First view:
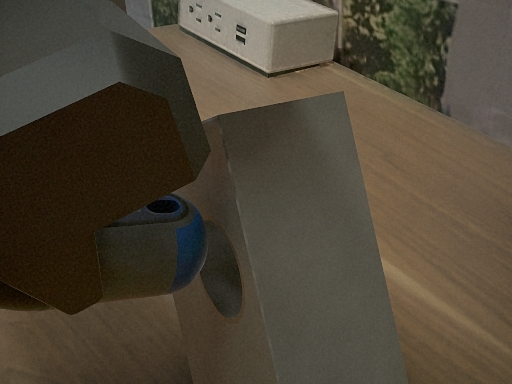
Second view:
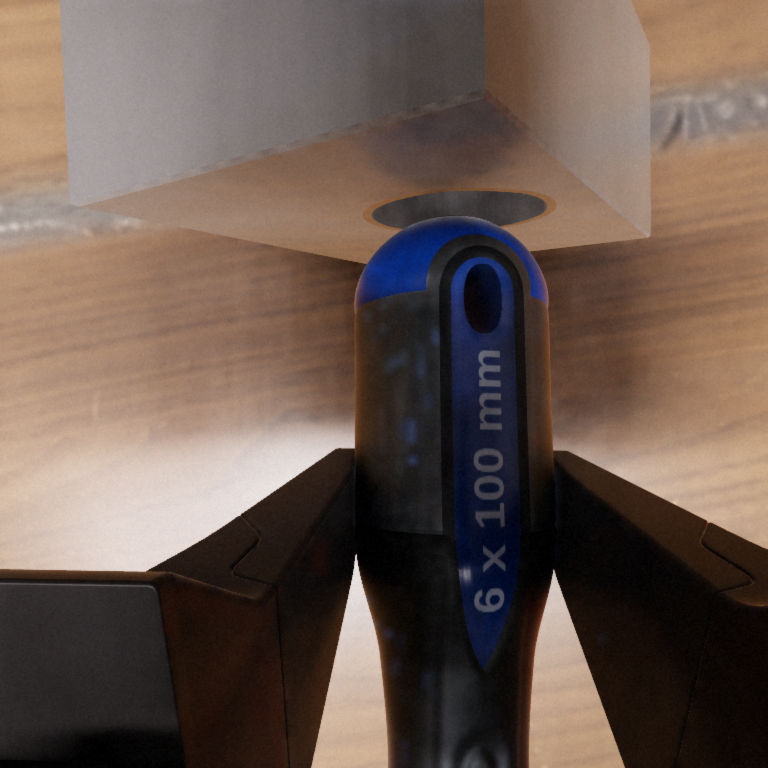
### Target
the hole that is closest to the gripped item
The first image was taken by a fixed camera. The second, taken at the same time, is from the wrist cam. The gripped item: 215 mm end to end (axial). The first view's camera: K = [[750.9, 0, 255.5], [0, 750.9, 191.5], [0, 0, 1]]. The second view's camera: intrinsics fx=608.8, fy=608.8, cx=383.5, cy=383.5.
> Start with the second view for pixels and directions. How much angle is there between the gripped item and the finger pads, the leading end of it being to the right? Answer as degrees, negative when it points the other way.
-1
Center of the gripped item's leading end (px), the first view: (199, 238)
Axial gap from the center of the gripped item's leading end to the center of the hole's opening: 5 mm
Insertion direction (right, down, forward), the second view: [-0.03, -1.00, -0.05]
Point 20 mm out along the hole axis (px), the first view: (163, 285)
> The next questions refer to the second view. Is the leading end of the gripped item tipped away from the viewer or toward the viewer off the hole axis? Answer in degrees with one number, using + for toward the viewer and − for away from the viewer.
-10
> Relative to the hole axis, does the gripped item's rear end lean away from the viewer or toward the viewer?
Toward
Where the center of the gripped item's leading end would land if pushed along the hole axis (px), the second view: (448, 198)
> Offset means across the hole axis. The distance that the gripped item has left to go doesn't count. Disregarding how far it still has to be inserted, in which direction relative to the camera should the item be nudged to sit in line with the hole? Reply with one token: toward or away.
away
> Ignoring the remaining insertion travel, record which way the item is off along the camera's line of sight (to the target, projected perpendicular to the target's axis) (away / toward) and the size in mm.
Toward, 13 mm
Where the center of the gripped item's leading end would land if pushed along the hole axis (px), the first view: (214, 234)
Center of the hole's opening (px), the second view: (458, 213)
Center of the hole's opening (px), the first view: (217, 269)
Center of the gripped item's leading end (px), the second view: (448, 228)
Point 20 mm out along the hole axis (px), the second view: (460, 313)
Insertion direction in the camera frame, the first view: [0.87, -0.22, 0.45]
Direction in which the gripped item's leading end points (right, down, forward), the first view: [0.85, -0.05, 0.52]
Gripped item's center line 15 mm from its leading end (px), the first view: (158, 242)
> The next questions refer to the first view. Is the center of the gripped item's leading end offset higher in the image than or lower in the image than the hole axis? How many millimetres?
12 mm higher
